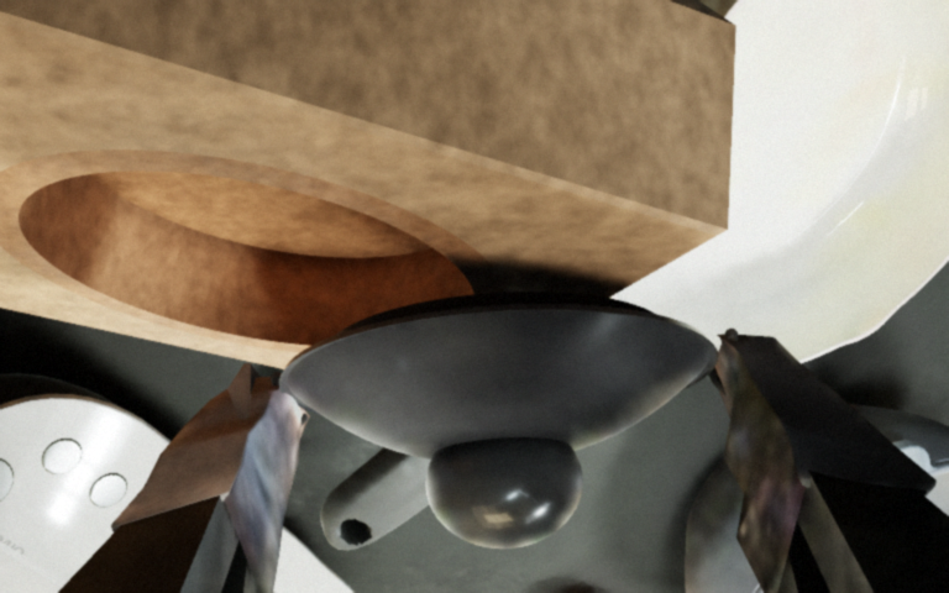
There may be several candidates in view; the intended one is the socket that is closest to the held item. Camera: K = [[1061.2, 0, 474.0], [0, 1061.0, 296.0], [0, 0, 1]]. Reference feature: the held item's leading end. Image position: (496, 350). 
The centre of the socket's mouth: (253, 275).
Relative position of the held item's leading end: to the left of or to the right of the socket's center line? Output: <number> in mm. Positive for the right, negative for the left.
35

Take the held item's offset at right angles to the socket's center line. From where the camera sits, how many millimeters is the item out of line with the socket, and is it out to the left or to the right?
35 mm, to the right

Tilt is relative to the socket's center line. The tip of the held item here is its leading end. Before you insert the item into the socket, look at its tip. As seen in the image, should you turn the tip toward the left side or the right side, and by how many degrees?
The right side, 10 degrees

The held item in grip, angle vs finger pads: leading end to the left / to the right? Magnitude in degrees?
1 deg left

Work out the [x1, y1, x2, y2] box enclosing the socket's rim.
[18, 171, 473, 347]

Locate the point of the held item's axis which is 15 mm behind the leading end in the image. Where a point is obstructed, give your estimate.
(503, 458)

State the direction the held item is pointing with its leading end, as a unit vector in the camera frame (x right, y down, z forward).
[-0.06, -0.94, 0.34]

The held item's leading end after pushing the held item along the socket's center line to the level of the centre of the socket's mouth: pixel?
(501, 312)

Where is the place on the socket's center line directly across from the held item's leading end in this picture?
(245, 314)
